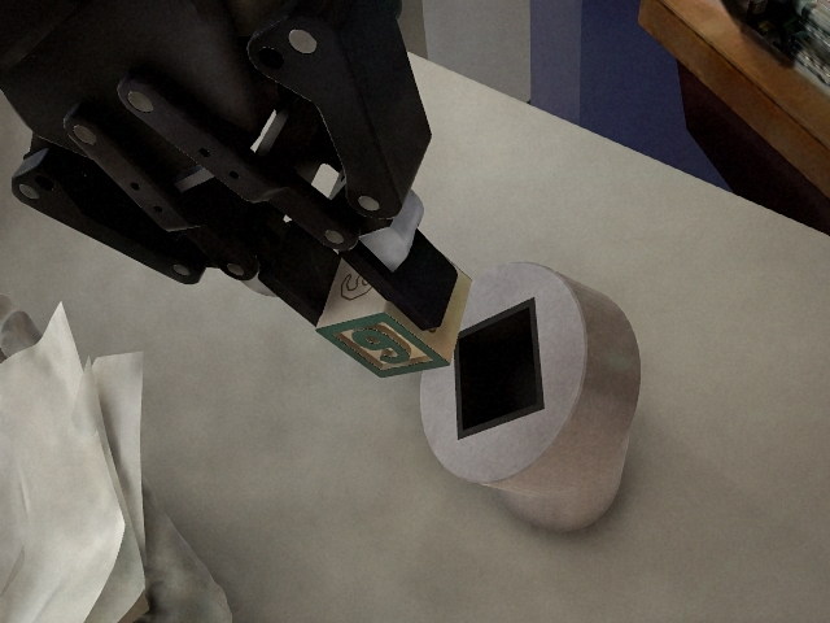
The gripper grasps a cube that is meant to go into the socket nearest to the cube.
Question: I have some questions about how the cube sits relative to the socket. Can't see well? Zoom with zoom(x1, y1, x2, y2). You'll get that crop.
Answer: zoom(250, 170, 580, 500)
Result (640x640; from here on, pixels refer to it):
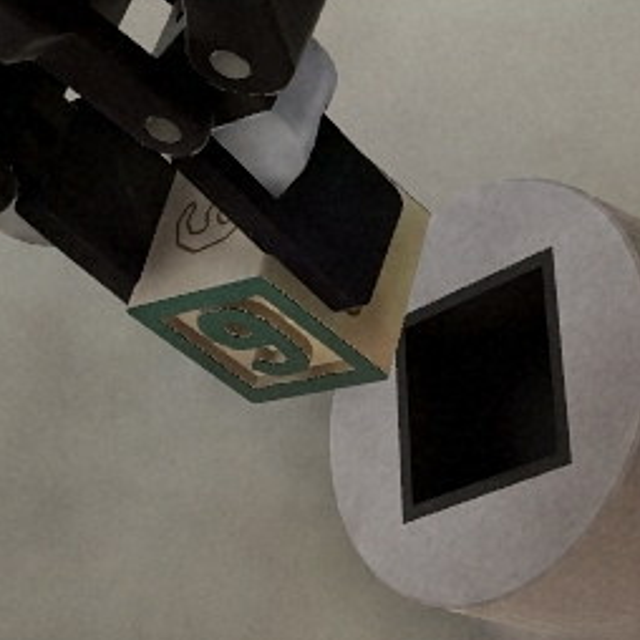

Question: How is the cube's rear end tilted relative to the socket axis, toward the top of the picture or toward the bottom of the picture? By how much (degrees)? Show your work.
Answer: Leading end at [342, 311]
30 mm back along its center line: [217, 210]
If it were straight, that would be at [196, 257]
The difference has a component of 51.5 px toward the top of the picture
At about 6.64 px/mm, that's 51.5 / 6.64 = 7.8 mm
Its rear end leans asin(7.8 / 30) = 15° that way, so its leading end points toward the bottom of the picture
So: 15 degrees up

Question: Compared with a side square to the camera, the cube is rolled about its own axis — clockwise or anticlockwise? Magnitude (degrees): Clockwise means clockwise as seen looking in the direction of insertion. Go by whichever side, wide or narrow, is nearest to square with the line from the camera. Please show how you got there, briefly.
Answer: Across its leading end, its midline runs from [320, 392] to [364, 233]
Square to the camera, that would run from [284, 384] to [401, 237]
So it's rolled about 36° anticlockwise
So: 36 degrees anticlockwise

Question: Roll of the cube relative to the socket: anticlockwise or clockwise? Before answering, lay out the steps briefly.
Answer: Across its leading end, its midline runs from [320, 392] to [364, 233]
Matched to the socket, that would run from [330, 390] to [354, 236]
So it's rolled about 8° clockwise
So: Clockwise

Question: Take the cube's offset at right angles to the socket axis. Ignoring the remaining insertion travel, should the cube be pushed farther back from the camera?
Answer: No.

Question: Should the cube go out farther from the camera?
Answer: No

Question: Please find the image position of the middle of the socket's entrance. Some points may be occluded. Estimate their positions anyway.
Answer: [476, 386]

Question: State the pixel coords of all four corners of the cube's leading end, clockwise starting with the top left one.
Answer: [299, 249], [434, 215], [392, 379], [253, 404]

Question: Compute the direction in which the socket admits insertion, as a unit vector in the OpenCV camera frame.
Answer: [0.74, 0.28, 0.61]

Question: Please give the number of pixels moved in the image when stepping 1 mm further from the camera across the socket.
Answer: 4.0

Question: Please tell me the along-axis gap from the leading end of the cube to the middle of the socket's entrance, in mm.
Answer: 32.3

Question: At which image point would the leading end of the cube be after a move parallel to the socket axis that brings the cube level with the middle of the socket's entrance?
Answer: [481, 361]

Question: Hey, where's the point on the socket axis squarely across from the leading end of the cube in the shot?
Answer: [337, 338]
